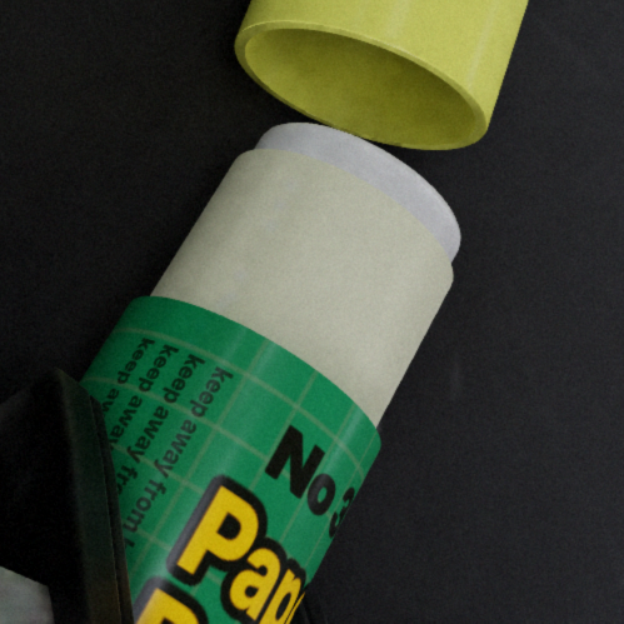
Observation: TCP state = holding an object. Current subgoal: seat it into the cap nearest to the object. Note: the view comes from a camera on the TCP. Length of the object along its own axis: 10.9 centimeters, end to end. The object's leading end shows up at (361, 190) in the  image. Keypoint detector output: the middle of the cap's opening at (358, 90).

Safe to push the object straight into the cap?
No. Swing the object's tail end 10 degrees to the right and 7 degrees further from the camera, pivoting on its leading end. Move the object 4.0 mm to the left and 2.5 mm further from the camera. Then push it straight in.

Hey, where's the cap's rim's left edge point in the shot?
(244, 49)

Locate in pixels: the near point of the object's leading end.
(381, 145)

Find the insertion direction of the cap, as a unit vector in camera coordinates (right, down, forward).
[0.33, -0.89, 0.32]

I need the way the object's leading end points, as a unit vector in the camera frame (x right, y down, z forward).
[0.47, -0.78, 0.41]

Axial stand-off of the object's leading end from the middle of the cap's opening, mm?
12.0 mm

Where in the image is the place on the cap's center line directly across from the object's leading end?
(324, 184)

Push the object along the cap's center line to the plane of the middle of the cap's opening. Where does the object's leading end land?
(394, 94)
